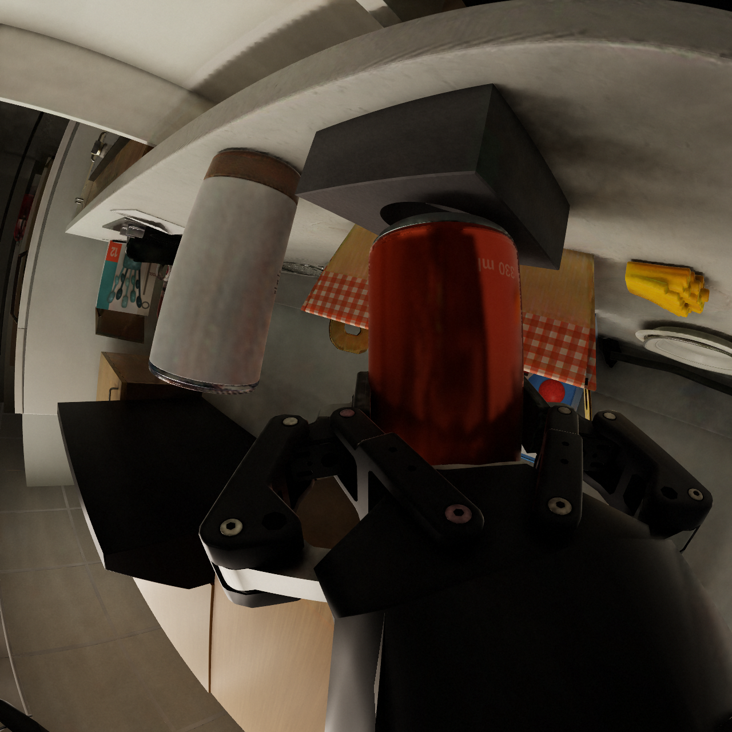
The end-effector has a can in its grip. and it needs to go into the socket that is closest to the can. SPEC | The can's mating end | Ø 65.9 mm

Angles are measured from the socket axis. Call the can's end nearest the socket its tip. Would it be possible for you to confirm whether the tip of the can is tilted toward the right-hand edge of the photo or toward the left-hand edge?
It is tilted toward the left-hand edge.

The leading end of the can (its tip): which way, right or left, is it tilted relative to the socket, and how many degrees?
Left, 16°

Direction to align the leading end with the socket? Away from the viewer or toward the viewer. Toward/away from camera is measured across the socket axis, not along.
away

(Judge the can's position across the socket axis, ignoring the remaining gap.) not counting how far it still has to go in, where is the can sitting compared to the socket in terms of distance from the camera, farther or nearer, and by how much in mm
nearer, 21.3 mm

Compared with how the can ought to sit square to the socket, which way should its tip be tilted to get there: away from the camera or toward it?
Toward it

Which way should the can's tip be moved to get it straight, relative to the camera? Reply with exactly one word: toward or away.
toward
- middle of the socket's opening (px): (444, 230)
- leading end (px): (442, 235)
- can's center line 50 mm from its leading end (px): (446, 346)
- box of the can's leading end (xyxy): [381, 209, 503, 253]
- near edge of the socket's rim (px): (450, 207)
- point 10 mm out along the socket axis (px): (440, 248)
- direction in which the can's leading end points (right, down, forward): [0.00, -1.00, 0.02]
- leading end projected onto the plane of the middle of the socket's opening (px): (447, 216)
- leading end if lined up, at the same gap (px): (440, 246)
